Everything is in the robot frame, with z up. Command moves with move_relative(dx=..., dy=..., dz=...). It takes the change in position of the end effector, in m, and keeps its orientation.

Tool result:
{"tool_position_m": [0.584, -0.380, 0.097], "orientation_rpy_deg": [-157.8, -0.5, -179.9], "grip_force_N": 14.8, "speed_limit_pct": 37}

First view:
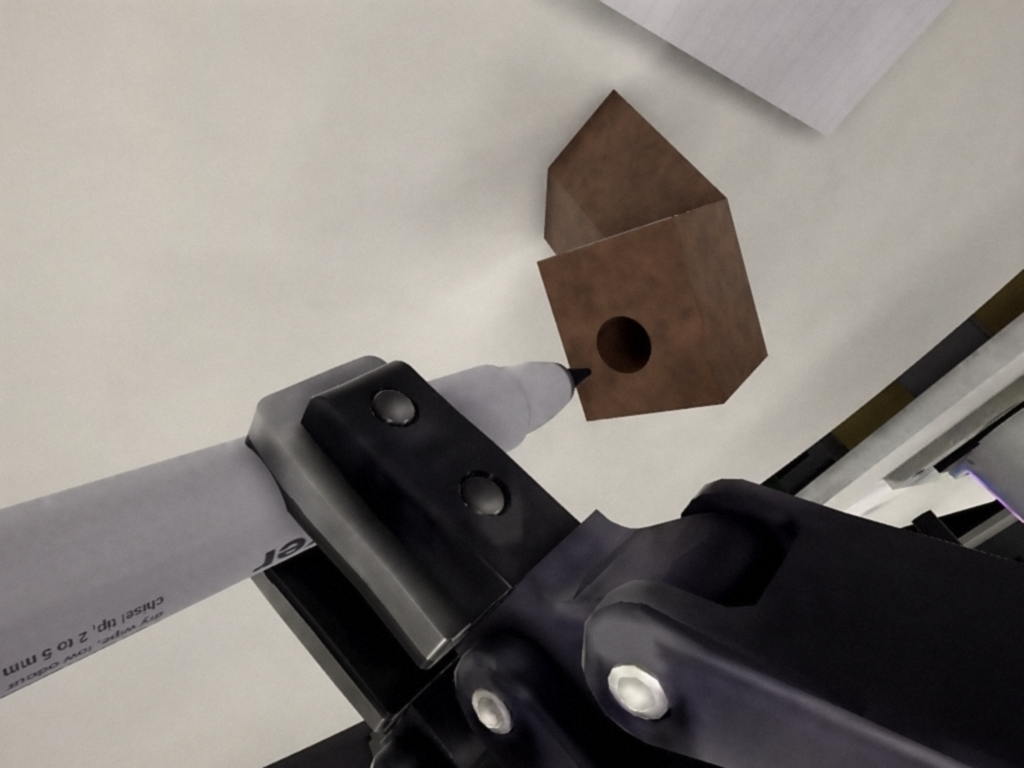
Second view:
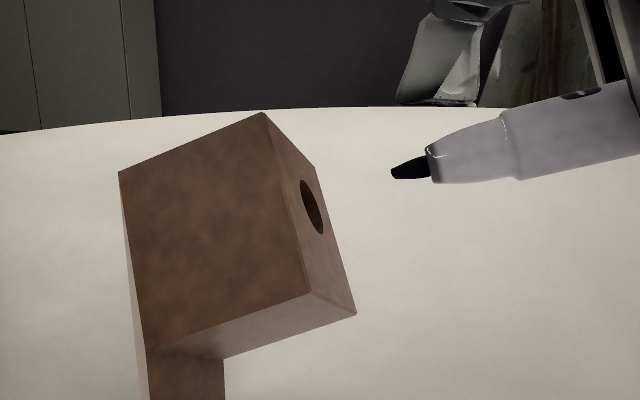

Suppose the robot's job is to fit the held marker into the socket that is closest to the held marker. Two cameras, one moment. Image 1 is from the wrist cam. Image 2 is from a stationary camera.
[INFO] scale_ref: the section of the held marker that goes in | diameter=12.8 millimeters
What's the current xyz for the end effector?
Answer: [0.584, -0.380, 0.097]
